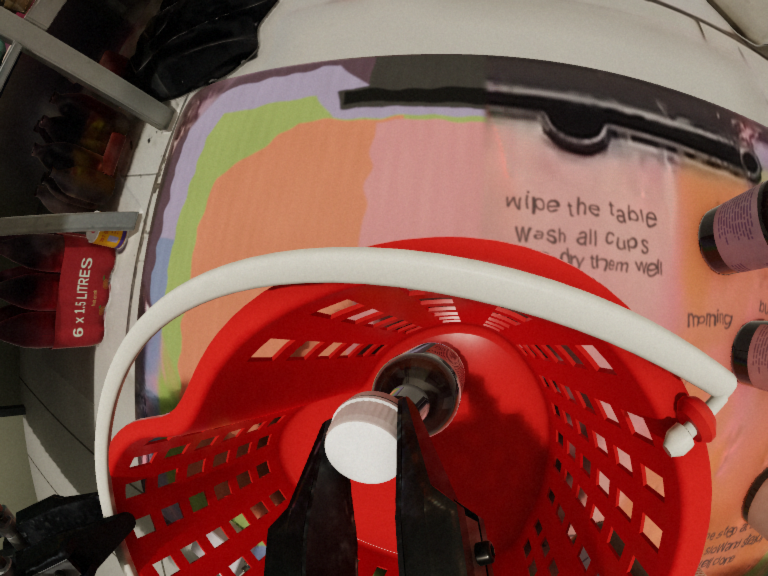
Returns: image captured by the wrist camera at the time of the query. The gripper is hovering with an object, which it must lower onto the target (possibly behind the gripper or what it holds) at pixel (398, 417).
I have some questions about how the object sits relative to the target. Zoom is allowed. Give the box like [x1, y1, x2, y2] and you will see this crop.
[310, 370, 450, 510]
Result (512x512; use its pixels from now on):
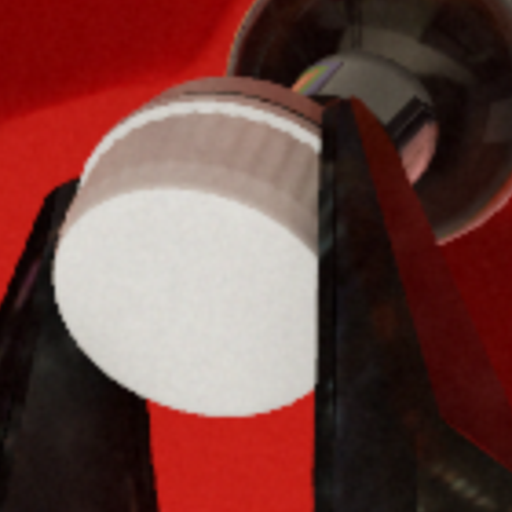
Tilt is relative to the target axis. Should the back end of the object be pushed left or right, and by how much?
Left, 3.2°
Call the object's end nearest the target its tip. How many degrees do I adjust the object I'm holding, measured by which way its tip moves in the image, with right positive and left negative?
3.2°
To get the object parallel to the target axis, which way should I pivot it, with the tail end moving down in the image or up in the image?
Up
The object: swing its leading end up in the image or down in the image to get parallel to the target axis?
Down
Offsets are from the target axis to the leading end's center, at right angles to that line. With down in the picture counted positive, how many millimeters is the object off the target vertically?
-2.3 mm
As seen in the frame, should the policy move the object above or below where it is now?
Below
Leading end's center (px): [244, 192]
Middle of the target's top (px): [322, 172]
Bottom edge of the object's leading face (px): [253, 299]
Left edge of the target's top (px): [242, 166]
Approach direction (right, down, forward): [0.27, 0.07, 0.96]
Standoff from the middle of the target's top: 13.8 mm
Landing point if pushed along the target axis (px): [290, 145]
